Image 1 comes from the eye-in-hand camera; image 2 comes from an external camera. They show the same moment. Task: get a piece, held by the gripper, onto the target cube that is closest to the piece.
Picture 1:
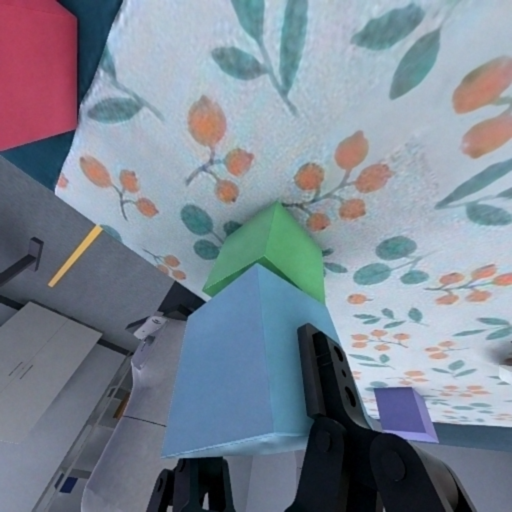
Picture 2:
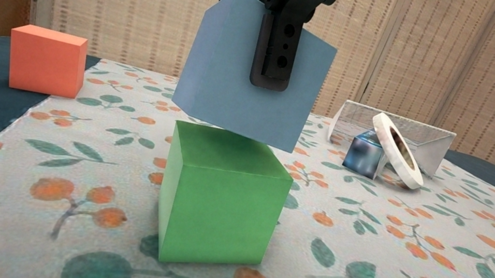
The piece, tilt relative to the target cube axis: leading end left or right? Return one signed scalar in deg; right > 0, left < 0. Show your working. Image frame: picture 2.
Leading end at (226, 125)
30 mm back along its center line: (243, 84)
If it were straight, that would be at (239, 83)
The difference has a component of 4.1 px right
At about 1.51 px/mm, that's 4.1 / 1.51 = 2.7 mm
Its rear end leans asin(2.7 / 30) = 5° that way, so its leading end points left
So: -5

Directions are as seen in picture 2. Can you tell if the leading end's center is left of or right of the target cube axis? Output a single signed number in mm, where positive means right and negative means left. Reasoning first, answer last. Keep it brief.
Leading end at (226, 125), target cube at (230, 146)
Gap along the axis ≈ 13.3 mm
Pushed straight on, it lands at (221, 142)
Its miss has a component of 9.6 px left
Scale that way ≈ 1.44 px/mm
Offset = 9.6 / 1.44 = 6.7 mm
So: -6.7

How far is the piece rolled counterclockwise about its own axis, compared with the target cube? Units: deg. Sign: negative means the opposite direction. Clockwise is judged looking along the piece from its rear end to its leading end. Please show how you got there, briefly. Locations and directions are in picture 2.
Across its leading end, its midline runs from (177, 106) to (268, 140)
Matched to the target cube, that would run from (177, 106) to (269, 141)
So it's rolled about 2° counterclockwise
So: 2

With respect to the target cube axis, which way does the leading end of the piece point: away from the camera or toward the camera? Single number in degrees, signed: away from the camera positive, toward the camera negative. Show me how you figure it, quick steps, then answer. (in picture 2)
If it were straight, the piece would be seen about 73° from end-on
It's seen about 86° from end-on
Its rear end leans 86 - 73 = 13° away from the camera, so its leading end points toward the camera
So: -13

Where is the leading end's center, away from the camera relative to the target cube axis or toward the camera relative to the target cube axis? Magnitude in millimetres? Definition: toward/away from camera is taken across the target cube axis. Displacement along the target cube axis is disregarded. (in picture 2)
away, 3.1 mm

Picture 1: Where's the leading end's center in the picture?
(258, 311)

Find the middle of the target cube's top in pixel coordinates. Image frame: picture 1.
(261, 301)

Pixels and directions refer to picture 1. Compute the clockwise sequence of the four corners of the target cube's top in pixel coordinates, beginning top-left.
(200, 291), (264, 255), (327, 312), (259, 330)

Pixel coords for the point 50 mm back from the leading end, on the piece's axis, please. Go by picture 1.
(266, 395)

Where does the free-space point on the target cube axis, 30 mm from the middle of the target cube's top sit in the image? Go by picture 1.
(254, 339)

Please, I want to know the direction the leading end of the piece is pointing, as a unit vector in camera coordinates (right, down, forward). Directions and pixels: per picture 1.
[-0.07, -0.68, 0.73]

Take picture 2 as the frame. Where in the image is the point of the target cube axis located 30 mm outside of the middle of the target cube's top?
(242, 106)

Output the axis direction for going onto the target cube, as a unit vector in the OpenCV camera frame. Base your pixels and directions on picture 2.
[-0.30, 0.90, 0.32]

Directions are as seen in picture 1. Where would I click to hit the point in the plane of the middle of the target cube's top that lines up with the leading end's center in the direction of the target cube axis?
(261, 295)
